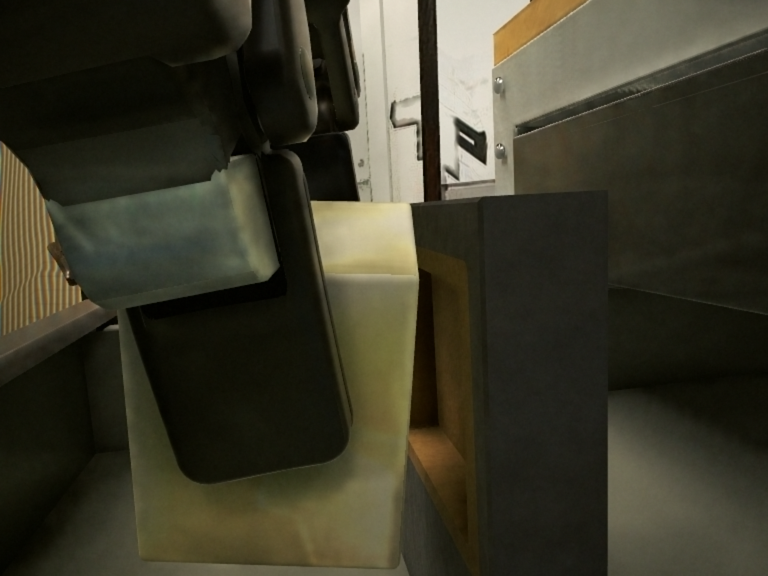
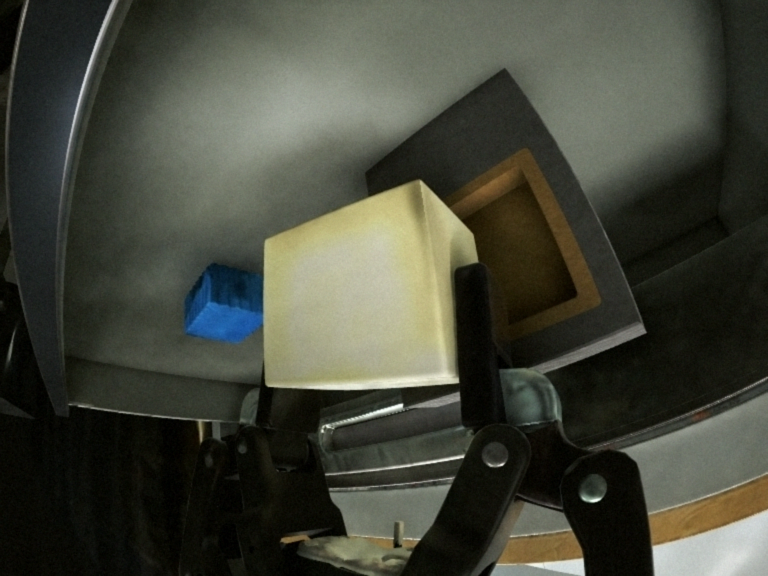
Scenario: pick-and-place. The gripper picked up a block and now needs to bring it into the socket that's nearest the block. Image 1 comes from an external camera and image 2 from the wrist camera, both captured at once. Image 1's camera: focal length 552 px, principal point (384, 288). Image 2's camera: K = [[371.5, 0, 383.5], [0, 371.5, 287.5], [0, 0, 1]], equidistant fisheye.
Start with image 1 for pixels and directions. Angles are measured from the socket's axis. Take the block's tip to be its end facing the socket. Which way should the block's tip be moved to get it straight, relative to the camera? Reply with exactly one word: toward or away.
away
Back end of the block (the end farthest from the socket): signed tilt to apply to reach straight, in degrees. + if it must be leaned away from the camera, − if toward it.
-9°
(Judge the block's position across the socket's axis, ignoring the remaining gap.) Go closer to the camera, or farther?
Farther.
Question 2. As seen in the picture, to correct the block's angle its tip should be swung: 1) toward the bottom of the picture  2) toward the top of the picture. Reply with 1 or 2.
2
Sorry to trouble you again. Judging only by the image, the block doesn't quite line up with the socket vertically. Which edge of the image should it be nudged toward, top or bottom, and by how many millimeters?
Bottom, 4.5 mm
